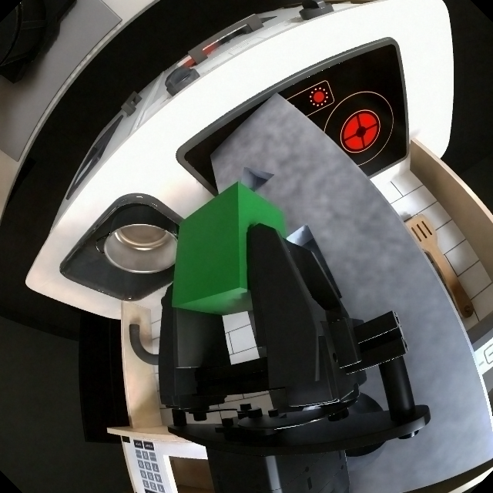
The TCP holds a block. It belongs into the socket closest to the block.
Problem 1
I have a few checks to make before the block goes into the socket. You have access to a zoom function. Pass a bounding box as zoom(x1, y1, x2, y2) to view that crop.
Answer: zoom(180, 170, 400, 390)
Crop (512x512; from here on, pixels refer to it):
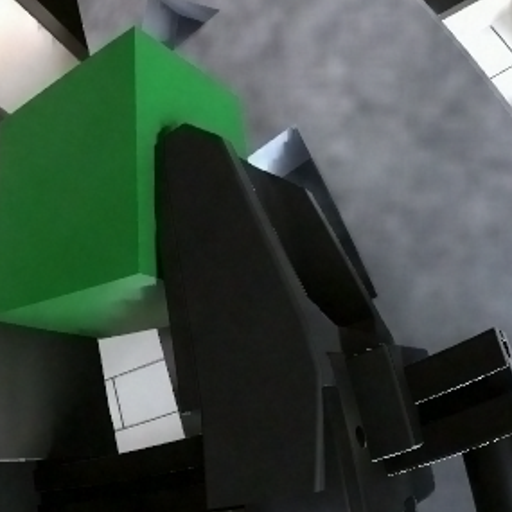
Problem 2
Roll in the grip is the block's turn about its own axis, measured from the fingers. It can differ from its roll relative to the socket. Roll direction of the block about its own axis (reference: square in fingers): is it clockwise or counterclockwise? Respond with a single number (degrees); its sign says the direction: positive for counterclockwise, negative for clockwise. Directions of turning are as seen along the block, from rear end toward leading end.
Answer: -10
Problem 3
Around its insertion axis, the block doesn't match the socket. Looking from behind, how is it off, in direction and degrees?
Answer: Clockwise by 15°
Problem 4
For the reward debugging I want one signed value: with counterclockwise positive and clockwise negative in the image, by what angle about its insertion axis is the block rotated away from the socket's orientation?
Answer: -15°
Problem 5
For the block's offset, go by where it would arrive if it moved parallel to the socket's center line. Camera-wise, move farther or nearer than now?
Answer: Nearer
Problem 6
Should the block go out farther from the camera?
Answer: No
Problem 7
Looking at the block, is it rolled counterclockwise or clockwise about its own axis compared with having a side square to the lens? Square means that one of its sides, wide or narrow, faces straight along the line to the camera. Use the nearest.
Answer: counterclockwise
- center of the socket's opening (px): (252, 253)
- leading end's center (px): (168, 223)
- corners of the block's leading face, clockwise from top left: (101, 167), (239, 97), (263, 304), (101, 339)
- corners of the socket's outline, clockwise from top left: (159, 220), (294, 123), (377, 296), (205, 383)
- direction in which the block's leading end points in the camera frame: [0.68, 0.31, 0.66]
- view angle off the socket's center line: 34°
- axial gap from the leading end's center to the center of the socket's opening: 25.6 mm
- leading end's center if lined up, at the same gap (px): (177, 225)
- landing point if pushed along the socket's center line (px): (244, 252)
